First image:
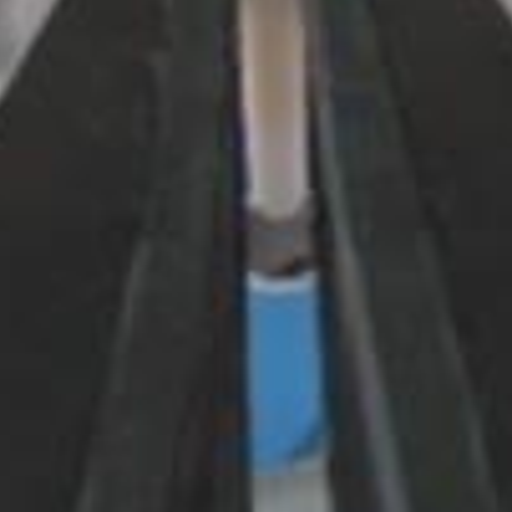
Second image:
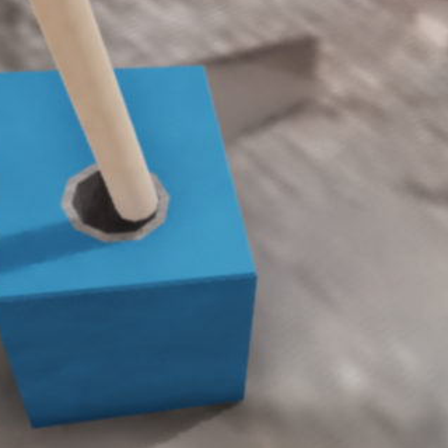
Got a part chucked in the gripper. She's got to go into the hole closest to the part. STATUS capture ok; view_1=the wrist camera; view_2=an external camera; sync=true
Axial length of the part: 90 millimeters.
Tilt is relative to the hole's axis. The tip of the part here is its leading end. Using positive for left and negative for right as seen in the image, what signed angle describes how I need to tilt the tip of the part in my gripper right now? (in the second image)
13°
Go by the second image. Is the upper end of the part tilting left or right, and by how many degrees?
Left, 13 degrees
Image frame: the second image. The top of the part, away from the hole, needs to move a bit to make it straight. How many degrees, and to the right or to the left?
13° to the right
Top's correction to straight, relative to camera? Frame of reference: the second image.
4° toward the camera.
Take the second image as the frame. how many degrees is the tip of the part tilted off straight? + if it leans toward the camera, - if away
+4°
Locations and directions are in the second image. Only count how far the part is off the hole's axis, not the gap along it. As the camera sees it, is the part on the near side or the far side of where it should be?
the near side
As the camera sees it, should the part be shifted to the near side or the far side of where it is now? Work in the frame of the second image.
the far side
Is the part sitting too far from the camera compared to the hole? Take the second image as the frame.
No
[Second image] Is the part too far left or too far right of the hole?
right
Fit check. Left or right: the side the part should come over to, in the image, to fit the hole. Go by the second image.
Left
